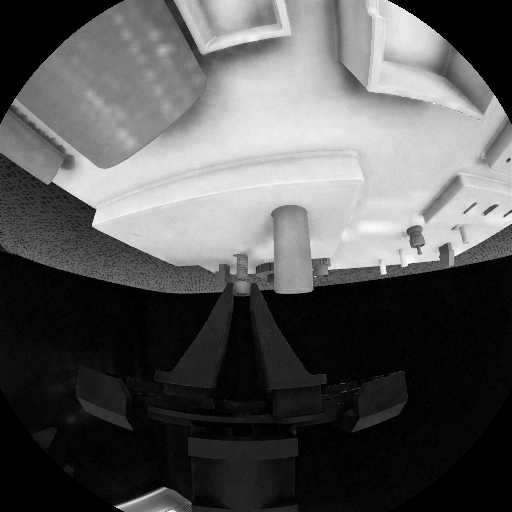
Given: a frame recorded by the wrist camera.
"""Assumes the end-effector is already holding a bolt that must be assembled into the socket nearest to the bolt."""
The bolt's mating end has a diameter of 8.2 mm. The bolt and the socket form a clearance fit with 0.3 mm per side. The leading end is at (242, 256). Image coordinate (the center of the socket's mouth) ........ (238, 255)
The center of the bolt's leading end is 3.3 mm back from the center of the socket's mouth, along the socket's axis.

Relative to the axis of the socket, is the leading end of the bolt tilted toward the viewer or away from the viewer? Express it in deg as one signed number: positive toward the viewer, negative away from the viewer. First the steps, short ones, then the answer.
If it were straight, the bolt would be seen about 73° from end-on
It's seen about 67° from end-on
Its tail end leans 73 - 67 = 6° toward the viewer, so its leading end points away from the viewer
So: -6
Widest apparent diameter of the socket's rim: 11 px
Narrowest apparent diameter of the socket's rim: 3 px
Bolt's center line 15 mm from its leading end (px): (242, 276)
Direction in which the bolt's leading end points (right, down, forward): [-0.01, -0.92, 0.40]
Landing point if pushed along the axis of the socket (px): (242, 252)
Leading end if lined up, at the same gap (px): (238, 259)
